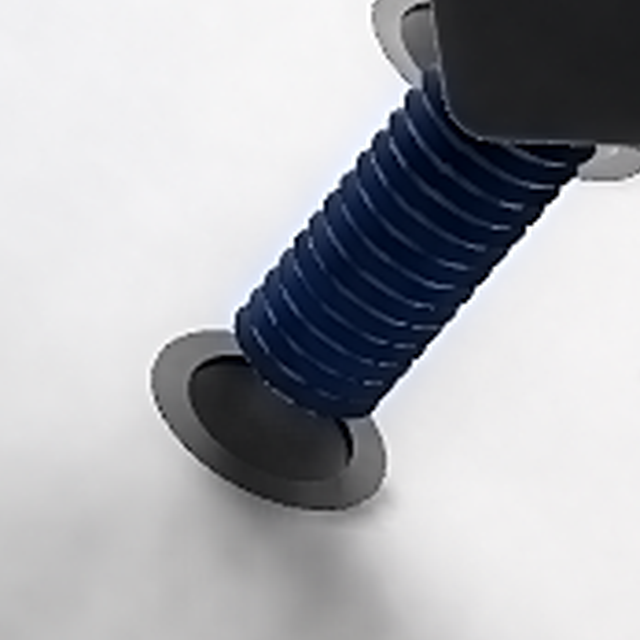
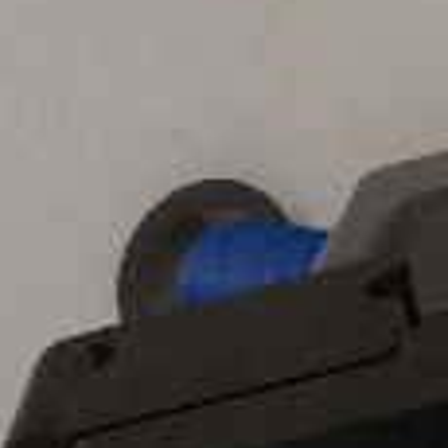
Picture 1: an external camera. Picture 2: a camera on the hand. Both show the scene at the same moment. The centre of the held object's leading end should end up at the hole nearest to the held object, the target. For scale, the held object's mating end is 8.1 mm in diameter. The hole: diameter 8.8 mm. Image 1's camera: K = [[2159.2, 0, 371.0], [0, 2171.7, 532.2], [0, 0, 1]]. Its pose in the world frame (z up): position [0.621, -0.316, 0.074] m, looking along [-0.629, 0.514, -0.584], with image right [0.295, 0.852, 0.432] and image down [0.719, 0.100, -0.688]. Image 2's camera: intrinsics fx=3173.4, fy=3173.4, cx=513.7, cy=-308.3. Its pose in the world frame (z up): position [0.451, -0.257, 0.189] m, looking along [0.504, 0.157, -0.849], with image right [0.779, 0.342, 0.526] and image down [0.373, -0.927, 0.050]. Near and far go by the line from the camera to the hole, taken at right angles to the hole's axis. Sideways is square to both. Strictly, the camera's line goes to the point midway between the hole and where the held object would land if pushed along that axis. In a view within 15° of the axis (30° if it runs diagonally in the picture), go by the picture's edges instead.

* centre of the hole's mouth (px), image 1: (271, 416)
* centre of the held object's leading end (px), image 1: (303, 363)
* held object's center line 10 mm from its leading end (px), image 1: (423, 216)
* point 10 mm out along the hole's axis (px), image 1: (359, 260)
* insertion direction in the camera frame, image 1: [-0.43, 0.69, 0.58]
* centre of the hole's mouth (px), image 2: (210, 279)
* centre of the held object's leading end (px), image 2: (232, 285)
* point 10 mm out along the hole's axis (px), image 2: (285, 314)
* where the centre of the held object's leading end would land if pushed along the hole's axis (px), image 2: (208, 273)
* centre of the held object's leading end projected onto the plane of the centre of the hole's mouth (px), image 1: (275, 413)
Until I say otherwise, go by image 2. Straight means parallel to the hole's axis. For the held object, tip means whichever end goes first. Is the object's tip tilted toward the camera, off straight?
Yes.
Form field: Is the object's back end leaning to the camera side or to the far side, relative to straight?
The back end leans 3° to the far side.
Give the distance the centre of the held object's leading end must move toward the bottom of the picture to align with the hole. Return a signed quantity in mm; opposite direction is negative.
0.3
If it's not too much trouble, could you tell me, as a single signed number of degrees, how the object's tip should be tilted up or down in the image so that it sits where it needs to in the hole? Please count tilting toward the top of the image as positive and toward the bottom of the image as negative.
+8°
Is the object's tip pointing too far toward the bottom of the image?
Yes
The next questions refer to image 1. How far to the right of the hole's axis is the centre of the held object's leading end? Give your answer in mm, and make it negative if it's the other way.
0.1
